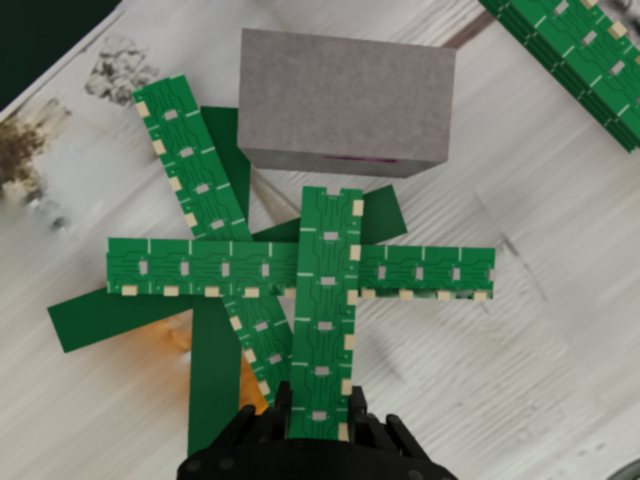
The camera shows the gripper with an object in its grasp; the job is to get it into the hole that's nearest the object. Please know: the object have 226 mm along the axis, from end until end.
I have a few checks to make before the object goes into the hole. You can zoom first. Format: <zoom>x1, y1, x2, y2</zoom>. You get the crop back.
<zoom>150, 70, 460, 380</zoom>
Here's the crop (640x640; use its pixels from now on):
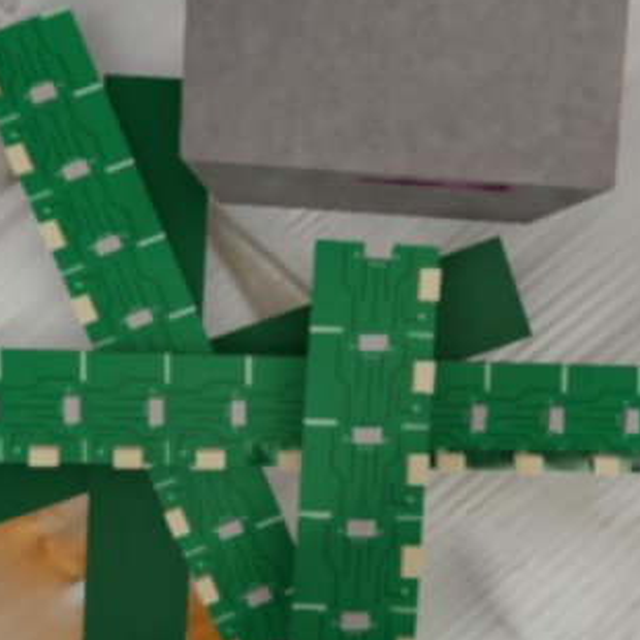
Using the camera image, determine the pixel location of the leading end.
x=378, y=242
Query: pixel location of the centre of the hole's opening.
x=435, y=183
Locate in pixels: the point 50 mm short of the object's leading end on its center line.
x=366, y=446
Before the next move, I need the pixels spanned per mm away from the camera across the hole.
1.0
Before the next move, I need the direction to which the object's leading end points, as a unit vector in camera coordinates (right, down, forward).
[0.06, -1.00, 0.01]
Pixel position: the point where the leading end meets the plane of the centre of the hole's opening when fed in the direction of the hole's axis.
x=380, y=194
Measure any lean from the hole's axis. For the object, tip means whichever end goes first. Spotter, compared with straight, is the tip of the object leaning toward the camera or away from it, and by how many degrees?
Away from the camera, 3°
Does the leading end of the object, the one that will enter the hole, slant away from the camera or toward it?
away
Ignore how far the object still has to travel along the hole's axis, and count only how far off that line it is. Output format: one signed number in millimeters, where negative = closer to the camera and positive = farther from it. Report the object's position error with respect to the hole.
15
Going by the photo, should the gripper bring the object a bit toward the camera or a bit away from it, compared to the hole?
A bit toward the camera, 15 mm.
